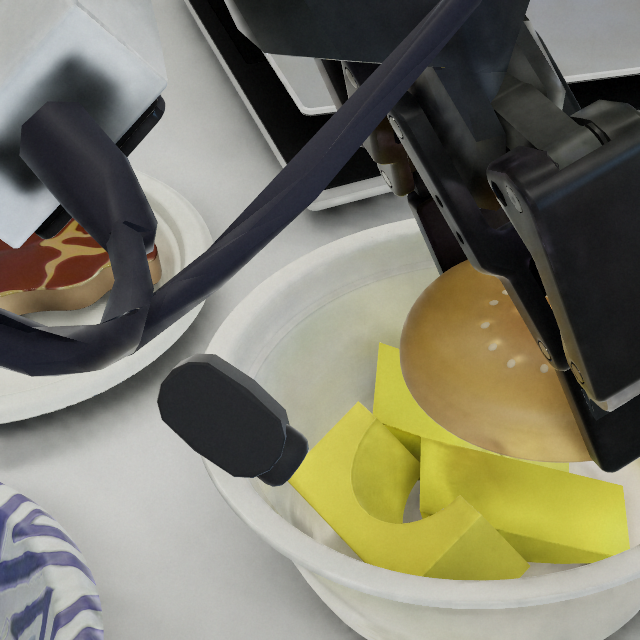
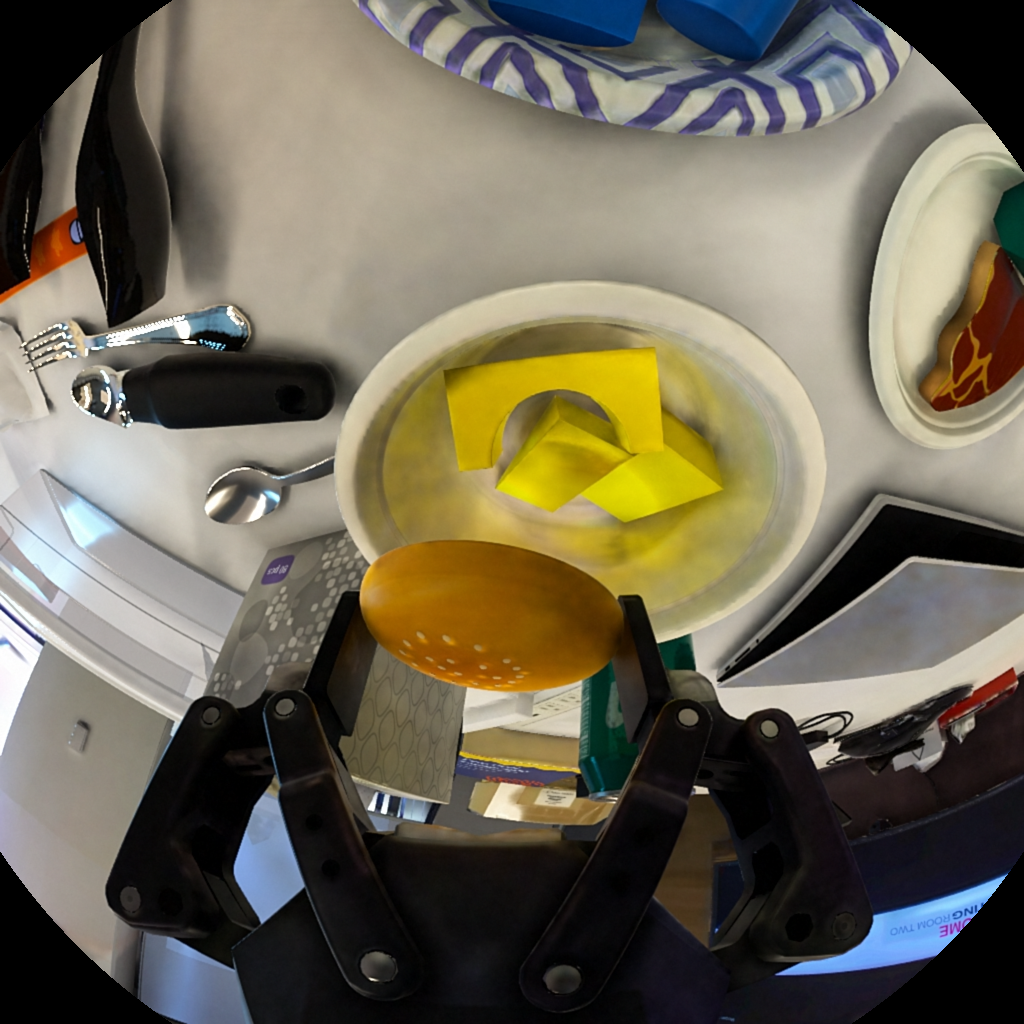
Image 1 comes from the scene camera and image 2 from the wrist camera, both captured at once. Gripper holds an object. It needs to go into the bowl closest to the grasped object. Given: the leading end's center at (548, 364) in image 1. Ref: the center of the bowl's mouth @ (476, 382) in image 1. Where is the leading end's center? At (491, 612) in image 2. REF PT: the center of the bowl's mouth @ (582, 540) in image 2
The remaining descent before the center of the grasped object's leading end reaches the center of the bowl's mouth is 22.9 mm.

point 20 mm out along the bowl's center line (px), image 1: (475, 325)
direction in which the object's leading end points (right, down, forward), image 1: [-0.01, 0.79, 0.62]
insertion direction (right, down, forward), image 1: [0.07, 0.77, 0.63]
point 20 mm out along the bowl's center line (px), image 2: (582, 596)
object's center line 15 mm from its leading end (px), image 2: (485, 661)
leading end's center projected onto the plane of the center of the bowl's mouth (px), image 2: (500, 550)
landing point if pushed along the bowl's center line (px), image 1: (547, 430)
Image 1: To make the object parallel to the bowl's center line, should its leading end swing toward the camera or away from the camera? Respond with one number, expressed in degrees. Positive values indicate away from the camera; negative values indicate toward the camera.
2
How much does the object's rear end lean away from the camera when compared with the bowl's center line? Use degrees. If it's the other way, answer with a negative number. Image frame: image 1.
2
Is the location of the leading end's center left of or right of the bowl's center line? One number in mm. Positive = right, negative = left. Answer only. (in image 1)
18.5
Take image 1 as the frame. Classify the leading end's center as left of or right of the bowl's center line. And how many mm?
right, 18.5 mm
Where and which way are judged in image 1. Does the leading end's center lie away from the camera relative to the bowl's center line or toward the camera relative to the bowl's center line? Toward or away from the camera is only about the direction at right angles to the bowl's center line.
toward
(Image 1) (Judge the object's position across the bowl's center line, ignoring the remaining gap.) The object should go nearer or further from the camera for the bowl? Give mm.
Further, 18.6 mm.
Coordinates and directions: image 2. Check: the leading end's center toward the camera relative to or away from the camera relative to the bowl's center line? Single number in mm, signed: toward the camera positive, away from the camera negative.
-7.6
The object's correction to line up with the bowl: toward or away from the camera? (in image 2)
Toward
